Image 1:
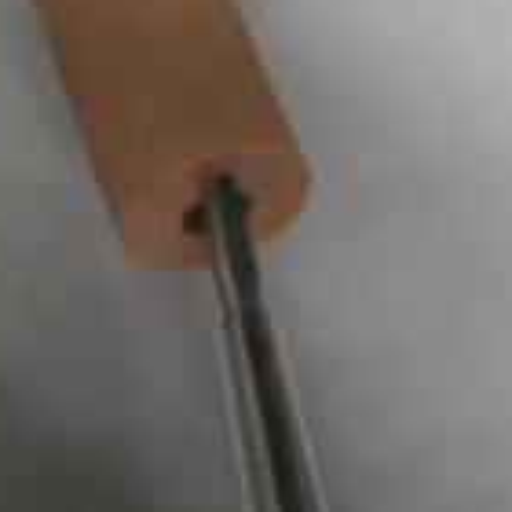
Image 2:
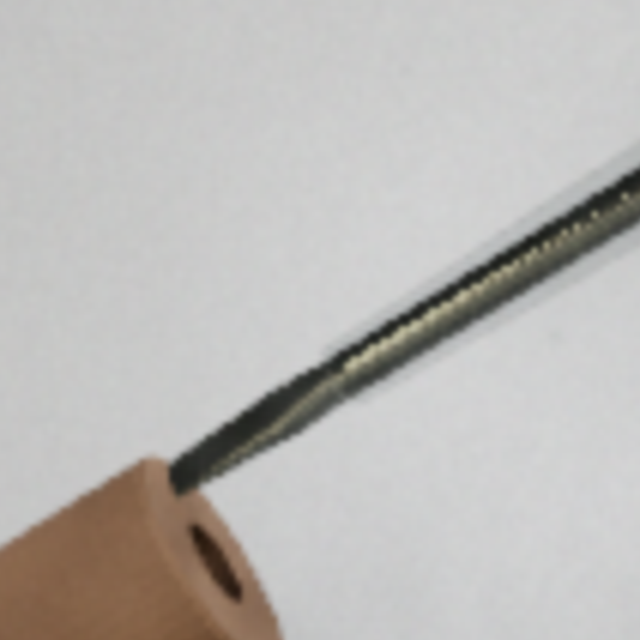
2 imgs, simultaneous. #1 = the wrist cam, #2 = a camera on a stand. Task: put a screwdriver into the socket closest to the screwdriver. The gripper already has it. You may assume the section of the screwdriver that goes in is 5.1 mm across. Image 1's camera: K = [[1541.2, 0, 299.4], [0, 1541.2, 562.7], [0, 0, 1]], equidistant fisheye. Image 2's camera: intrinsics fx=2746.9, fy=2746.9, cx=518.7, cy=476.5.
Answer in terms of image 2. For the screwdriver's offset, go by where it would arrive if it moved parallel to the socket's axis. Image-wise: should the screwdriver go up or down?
Down
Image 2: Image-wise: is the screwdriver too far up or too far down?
Too far up
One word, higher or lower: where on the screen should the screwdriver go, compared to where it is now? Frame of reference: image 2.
lower
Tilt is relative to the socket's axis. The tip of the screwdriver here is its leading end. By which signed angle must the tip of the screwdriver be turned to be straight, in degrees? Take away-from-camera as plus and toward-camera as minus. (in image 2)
-11°
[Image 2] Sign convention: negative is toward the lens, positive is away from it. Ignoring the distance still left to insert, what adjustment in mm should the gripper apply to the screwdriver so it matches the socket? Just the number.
5
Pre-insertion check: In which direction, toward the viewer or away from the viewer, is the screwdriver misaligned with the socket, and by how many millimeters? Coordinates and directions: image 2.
Toward the viewer, 5 mm
